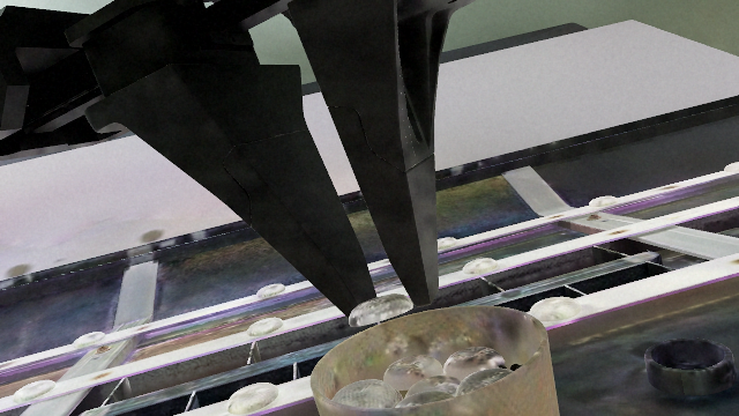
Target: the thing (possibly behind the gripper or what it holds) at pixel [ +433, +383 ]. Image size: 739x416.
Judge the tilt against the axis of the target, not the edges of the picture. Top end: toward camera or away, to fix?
toward
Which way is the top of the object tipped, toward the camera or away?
away
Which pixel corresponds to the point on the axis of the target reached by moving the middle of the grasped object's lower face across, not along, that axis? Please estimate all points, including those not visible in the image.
(416, 311)
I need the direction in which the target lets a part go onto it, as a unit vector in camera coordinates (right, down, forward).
[0.23, 0.96, 0.12]
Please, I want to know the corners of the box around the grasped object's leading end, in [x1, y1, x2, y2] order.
[349, 306, 414, 327]
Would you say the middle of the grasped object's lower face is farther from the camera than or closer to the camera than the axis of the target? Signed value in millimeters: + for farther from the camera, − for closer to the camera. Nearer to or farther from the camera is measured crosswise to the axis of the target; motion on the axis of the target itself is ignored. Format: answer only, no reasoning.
2.3
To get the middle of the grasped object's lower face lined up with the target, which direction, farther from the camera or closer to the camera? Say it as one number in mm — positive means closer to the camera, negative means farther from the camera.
2.3
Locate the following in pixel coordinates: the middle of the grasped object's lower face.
(382, 316)
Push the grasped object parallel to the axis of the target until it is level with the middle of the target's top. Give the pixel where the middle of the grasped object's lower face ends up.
(399, 387)
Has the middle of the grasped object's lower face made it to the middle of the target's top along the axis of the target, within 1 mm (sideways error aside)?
no
